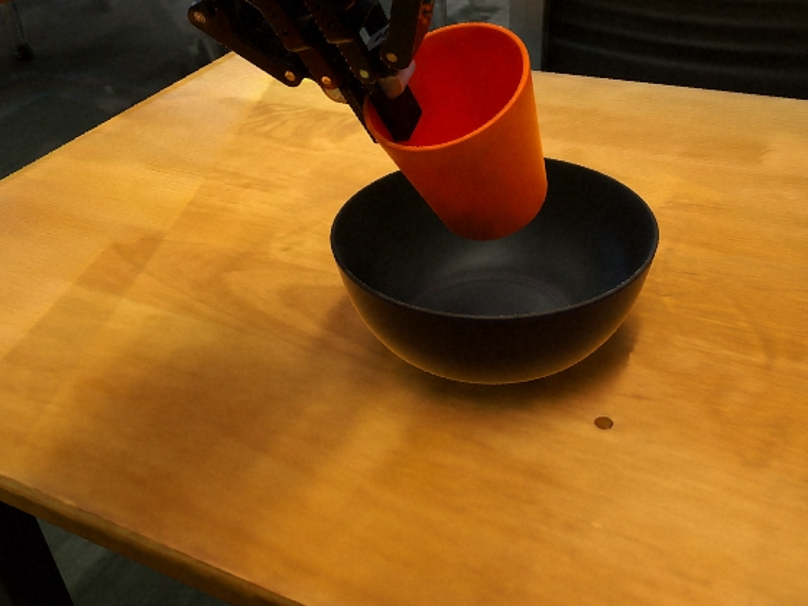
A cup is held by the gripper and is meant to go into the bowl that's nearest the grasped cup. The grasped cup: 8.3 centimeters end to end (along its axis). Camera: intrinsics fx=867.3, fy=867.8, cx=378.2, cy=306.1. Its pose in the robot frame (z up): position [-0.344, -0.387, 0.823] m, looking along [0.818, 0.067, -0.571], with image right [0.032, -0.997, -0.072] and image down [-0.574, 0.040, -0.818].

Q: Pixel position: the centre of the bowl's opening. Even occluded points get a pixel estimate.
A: (490, 223)

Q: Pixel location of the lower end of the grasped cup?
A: (494, 200)

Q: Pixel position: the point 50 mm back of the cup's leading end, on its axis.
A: (465, 134)

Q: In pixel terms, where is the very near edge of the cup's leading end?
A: (500, 240)

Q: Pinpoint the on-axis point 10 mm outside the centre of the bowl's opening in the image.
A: (490, 206)

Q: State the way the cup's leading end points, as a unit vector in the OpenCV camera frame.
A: [0.38, 0.53, 0.76]

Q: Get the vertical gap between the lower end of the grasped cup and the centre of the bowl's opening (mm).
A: 14.2 mm

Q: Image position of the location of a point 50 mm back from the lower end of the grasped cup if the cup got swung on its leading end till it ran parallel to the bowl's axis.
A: (495, 108)

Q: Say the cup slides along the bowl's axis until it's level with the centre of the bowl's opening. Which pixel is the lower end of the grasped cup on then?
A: (494, 224)

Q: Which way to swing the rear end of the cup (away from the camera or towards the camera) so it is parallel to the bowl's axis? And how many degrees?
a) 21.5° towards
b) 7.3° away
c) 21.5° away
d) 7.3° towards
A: c

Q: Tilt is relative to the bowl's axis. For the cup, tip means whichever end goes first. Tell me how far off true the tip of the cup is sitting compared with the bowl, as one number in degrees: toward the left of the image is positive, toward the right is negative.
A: -16.1°

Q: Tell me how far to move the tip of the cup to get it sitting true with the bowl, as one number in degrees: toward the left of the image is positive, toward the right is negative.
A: 16.1°

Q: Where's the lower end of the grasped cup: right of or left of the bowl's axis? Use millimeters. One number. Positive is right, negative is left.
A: +1.9

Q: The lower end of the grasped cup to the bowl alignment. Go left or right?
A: left

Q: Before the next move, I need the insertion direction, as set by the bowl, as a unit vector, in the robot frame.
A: [0.00, 0.00, -1.00]

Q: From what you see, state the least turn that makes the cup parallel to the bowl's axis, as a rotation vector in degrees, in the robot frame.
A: [18, 20, 0]
